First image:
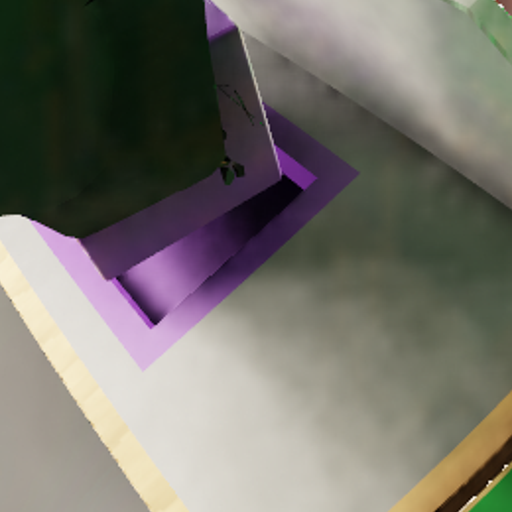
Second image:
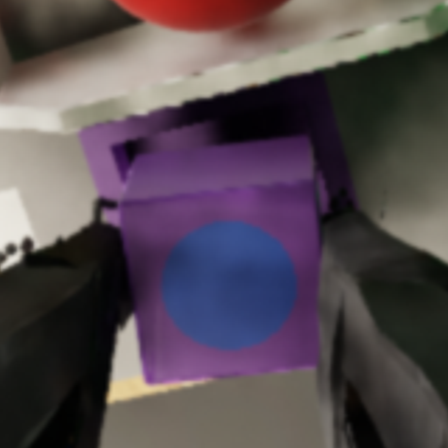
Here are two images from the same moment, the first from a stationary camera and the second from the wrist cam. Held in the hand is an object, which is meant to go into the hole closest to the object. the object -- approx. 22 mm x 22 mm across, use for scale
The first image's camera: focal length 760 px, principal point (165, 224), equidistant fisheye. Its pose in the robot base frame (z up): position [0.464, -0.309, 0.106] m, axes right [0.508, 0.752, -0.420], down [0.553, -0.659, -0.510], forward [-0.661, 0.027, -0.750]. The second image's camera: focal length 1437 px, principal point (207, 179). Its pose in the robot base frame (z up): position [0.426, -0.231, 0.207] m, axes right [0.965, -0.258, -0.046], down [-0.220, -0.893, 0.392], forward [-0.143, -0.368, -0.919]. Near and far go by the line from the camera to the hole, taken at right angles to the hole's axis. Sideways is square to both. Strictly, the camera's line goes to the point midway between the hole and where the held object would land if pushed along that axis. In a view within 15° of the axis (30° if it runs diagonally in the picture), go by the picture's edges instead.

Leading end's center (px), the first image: (154, 170)
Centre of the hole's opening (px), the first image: (174, 194)
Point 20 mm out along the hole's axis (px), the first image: (93, 88)
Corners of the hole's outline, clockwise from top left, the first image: (53, 206), (195, 83), (317, 181), (148, 330)
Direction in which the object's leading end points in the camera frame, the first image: [0.29, 0.57, 0.77]
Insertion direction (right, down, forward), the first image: [0.42, 0.51, 0.75]
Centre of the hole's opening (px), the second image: (230, 210)
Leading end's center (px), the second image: (232, 228)
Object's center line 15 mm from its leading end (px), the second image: (230, 266)
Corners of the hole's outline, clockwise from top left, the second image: (109, 144), (303, 99), (348, 273), (162, 313)
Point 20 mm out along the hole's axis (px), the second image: (225, 280)
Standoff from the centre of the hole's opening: 5.7 mm
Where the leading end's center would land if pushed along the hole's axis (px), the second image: (233, 210)
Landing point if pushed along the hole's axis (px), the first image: (175, 196)
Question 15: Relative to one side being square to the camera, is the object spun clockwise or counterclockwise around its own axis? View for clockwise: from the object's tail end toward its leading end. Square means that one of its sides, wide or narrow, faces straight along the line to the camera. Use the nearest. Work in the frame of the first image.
Counterclockwise
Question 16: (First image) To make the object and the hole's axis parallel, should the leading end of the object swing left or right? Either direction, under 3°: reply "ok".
Right
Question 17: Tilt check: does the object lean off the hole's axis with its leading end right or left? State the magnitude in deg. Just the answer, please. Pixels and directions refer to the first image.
8° left
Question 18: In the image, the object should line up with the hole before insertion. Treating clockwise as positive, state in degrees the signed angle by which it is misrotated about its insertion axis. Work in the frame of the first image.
+7°
